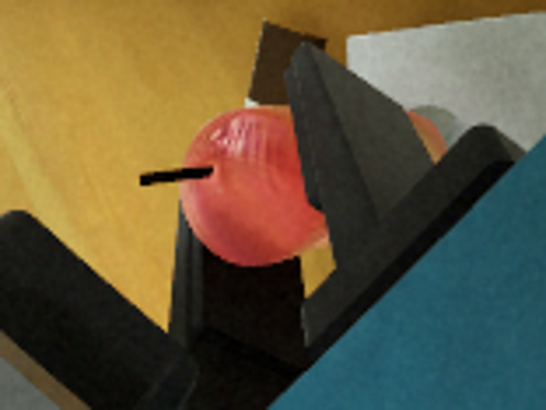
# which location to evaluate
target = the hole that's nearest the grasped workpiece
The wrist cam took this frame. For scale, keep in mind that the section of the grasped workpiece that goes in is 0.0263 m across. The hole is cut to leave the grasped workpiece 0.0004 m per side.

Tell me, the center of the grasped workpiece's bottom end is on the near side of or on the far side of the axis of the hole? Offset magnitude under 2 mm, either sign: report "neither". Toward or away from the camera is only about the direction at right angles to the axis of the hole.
Far side
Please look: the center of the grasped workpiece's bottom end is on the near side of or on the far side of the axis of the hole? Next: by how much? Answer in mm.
6.2 mm to the far side
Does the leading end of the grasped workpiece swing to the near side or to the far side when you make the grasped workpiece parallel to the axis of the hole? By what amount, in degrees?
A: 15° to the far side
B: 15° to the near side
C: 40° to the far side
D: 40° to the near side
B
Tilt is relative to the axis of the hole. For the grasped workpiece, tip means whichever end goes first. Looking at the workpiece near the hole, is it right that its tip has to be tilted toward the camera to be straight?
Yes
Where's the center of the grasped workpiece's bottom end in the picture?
(398, 163)
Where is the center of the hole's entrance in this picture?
(427, 161)
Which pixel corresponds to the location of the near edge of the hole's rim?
(476, 156)
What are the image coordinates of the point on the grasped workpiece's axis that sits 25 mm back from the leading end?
(356, 169)
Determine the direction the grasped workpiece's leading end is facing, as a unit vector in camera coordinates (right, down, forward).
[0.39, -0.09, 0.92]
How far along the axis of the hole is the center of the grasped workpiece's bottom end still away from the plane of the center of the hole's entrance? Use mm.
3.4 mm
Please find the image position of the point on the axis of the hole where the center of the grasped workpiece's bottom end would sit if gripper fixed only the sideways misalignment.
(419, 162)
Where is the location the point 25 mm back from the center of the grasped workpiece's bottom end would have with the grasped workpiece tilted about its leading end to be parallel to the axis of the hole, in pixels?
(330, 170)
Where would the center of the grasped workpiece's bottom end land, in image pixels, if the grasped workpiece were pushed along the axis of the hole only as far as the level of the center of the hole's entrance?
(407, 162)
